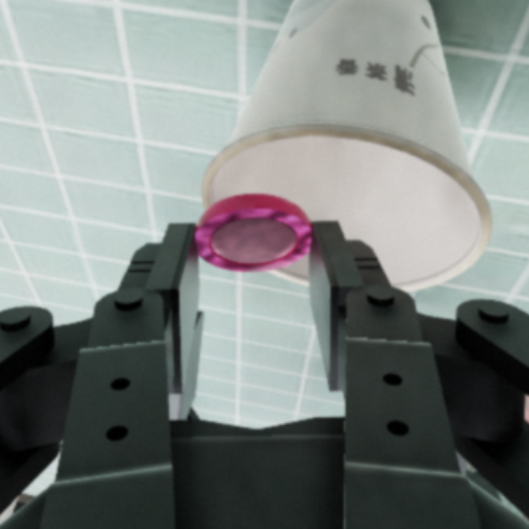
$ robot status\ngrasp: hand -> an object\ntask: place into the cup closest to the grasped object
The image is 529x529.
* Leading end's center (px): (253, 222)
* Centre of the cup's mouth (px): (340, 223)
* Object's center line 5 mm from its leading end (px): (253, 239)
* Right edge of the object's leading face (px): (308, 222)
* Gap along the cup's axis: 5.5 mm
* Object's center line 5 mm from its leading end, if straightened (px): (249, 239)
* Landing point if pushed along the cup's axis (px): (257, 204)
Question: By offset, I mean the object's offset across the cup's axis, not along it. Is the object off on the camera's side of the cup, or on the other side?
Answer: the camera's side
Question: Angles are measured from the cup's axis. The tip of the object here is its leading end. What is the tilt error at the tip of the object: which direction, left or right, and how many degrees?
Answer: Left, 11°
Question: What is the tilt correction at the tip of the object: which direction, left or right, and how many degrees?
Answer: Right, 11°
